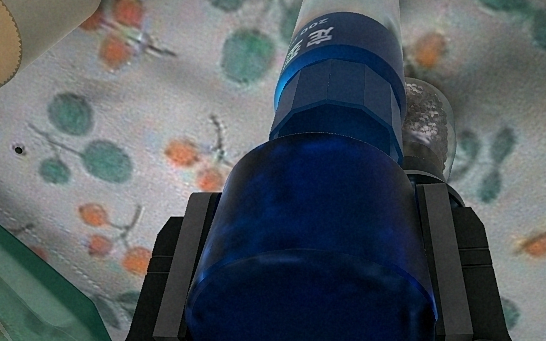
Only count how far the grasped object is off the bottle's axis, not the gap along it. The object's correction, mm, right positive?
2.5 mm
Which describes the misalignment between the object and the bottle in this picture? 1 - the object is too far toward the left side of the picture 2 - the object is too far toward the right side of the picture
1
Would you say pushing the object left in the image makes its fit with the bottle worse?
Yes
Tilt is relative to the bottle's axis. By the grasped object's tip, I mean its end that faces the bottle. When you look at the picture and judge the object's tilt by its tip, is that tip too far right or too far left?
The tip is too far left.
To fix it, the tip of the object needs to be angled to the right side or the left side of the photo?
It needs to be angled to the right side.
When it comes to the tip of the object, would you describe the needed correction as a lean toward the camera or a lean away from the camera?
Away
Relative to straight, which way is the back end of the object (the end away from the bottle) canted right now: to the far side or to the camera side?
Far side
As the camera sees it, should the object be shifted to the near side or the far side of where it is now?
the far side
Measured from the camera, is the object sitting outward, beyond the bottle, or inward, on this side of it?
Inward
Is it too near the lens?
Yes
